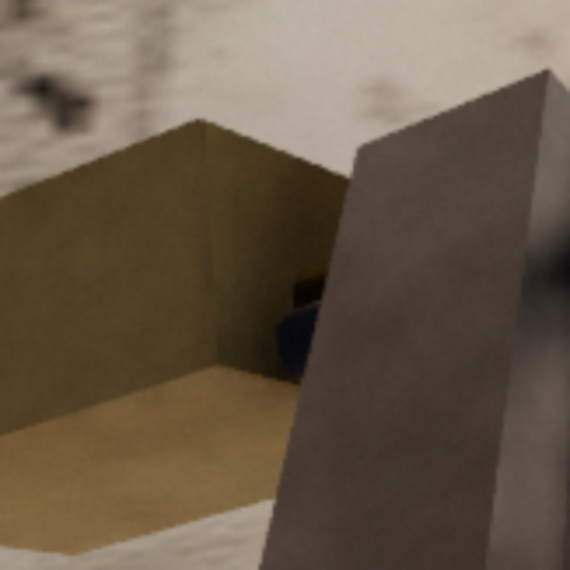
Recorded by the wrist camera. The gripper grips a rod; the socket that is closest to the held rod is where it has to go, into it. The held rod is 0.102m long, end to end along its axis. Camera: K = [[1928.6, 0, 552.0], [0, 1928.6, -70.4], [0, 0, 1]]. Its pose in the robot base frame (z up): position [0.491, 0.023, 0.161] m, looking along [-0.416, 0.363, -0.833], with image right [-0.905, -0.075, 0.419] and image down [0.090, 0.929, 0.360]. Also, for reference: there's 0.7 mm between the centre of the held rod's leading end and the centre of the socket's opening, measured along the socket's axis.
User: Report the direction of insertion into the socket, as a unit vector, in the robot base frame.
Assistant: [0.62, 0.53, -0.57]
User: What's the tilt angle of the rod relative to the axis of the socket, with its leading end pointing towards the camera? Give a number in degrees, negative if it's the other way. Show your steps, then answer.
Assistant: Leading end at (298, 346)
10 mm back along its center line: (410, 310)
If it were straight, that would be at (411, 310)
The difference has a component of 0.4 px nearer to the camera
At about 7.63 px/mm, that's 0.4 / 7.63 = 0.1 mm
Its tail end leans asin(0.1 / 10) = 1° that way, so its leading end points further from the camera
Final answer: -1
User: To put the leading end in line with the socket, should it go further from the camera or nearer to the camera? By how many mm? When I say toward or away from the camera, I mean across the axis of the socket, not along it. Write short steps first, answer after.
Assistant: Leading end at (298, 346), socket at (318, 307)
Gap along the axis ≈ 0.7 mm
Pushed straight in, it lands at (290, 349)
Its miss has a component of 39.1 px nearer to the camera
Scale that way ≈ 7.94 px/mm
Offset = 39.1 / 7.94 = 4.9 mm
Final answer: 4.9 mm further
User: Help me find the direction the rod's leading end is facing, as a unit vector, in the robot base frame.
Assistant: [0.62, 0.53, -0.58]
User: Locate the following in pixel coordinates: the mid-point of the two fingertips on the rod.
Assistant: (522, 197)
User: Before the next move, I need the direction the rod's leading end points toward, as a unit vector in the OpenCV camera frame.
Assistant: [-0.84, 0.34, 0.42]
